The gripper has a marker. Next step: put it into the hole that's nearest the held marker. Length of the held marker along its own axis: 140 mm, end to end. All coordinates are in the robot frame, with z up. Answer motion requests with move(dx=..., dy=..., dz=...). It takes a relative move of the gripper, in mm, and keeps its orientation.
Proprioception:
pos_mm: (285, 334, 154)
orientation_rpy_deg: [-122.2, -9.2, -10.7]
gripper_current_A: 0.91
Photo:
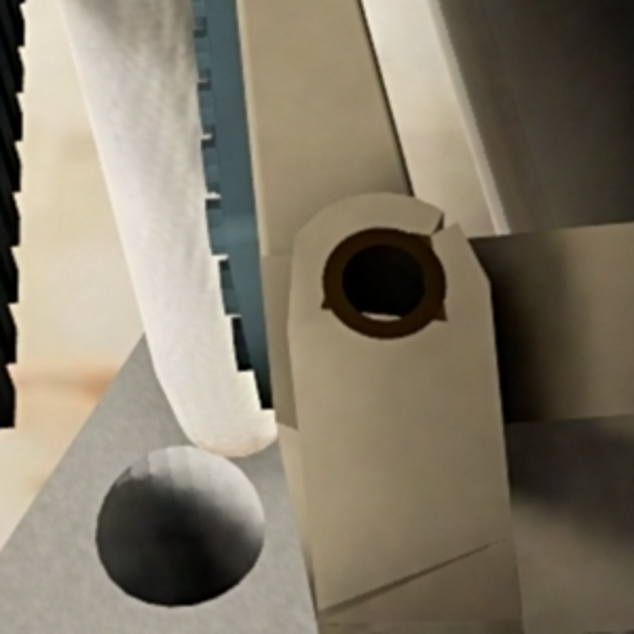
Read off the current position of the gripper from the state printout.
(285, 334, 154)
